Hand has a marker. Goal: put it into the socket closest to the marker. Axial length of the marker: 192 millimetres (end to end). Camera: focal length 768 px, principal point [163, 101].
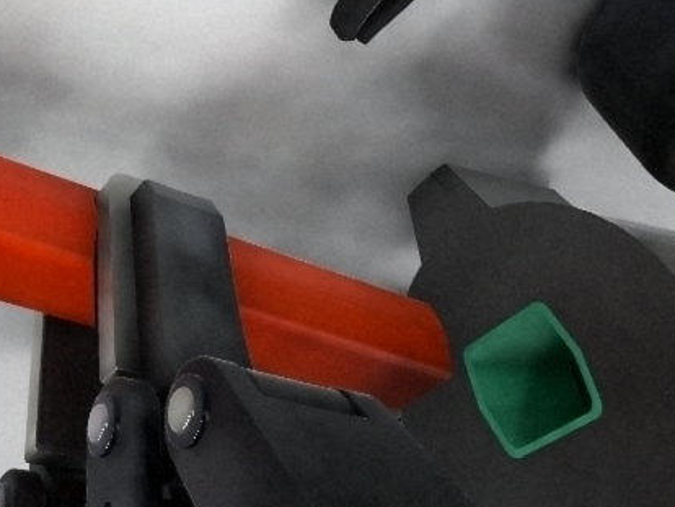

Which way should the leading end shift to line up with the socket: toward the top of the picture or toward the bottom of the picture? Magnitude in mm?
2.9 mm down

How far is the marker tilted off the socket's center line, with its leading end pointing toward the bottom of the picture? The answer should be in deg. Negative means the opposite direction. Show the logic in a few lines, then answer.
Leading end at [412, 356]
50 mm back along its center line: [214, 295]
If it were straight, that would be at [216, 342]
The difference has a component of 47.5 px toward the top of the picture
At about 5.63 px/mm, that's 47.5 / 5.63 = 8.4 mm
Its rear end leans asin(8.4 / 50) = 10° that way, so its leading end points toward the bottom of the picture
Answer: 10

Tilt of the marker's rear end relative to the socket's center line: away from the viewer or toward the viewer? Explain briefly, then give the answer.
If it were straight, the marker would be seen about 43° from end-on
It's seen about 46° from end-on
Its rear end leans 46 - 43 = 3° away from the viewer, so its leading end points toward the viewer
Answer: away

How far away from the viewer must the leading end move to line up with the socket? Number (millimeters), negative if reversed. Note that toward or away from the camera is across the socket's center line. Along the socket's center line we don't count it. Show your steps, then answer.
Leading end at [412, 356], socket at [526, 379]
Gap along the axis ≈ 18.0 mm
Pushed straight in, it lands at [470, 361]
Its miss has a component of 55.1 px away from the viewer
Scale that way ≈ 4.05 px/mm
Offset = 55.1 / 4.05 = 13.6 mm
Answer: -13.6

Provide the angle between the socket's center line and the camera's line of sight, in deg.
36

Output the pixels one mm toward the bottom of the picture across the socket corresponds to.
5.2

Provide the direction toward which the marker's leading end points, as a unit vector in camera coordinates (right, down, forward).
[0.86, 0.35, 0.36]

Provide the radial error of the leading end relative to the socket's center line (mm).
13.9
